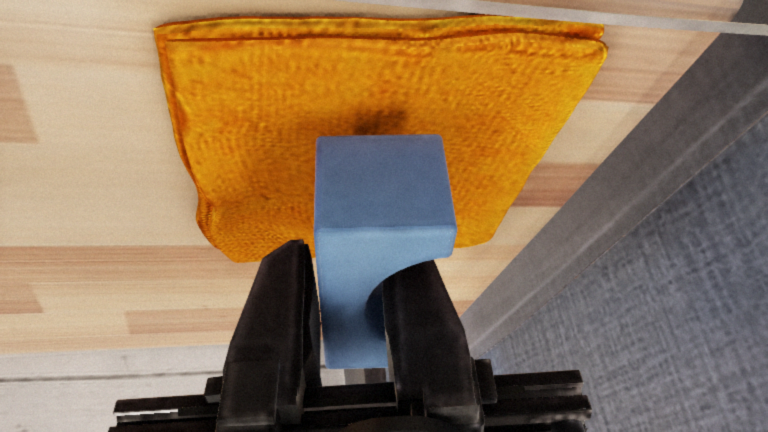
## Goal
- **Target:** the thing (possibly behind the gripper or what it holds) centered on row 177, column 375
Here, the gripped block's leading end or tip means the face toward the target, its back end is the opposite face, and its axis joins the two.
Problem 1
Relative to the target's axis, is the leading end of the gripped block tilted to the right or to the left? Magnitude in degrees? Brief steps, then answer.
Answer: Leading end at (376, 215)
30 mm back along its center line: (382, 311)
If it were straight, that would be at (392, 321)
The difference has a component of 8.0 px to the left
At about 4.15 px/mm, that's 8.0 / 4.15 = 1.9 mm
Its back end leans asin(1.9 / 30) = 4° that way, so its leading end points to the right
Answer: 4° right

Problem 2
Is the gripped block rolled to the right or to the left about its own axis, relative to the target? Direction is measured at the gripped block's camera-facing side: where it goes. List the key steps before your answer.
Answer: Across its leading end, its midline runs from (319, 215) to (433, 214)
Matched to the target, that would run from (319, 213) to (432, 216)
So it's rolled about 4° to the left
Answer: Left

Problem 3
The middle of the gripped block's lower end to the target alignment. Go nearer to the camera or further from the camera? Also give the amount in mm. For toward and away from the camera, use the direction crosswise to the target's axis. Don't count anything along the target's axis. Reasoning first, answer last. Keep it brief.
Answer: Leading end at (376, 215), target at (375, 177)
Gap along the axis ≈ 17.0 mm
Pushed straight on, it lands at (369, 162)
Its miss has a component of 16.2 px nearer to the camera
Scale that way ≈ 1.9 px/mm
Offset = 16.2 / 1.9 = 8.5 mm
Answer: 8.5 mm further

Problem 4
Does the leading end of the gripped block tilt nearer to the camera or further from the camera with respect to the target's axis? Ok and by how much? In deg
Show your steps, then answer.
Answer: If it were straight, the gripped block would be seen about 61° from end-on
It's seen about 50° from end-on
Its back end leans 61 - 50 = 11° nearer to the camera, so its leading end points further from the camera
Answer: 11° further

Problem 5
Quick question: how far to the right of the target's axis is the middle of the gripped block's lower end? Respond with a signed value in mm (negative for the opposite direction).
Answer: -1.3

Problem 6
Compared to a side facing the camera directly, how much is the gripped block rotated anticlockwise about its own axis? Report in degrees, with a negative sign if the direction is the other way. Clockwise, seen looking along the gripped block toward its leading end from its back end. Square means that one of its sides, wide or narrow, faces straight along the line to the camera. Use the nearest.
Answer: -4

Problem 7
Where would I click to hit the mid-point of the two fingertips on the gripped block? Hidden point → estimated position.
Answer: (350, 259)

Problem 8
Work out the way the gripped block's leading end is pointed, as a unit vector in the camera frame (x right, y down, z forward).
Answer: [-0.05, -0.76, 0.65]

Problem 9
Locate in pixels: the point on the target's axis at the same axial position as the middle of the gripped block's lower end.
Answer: (383, 228)
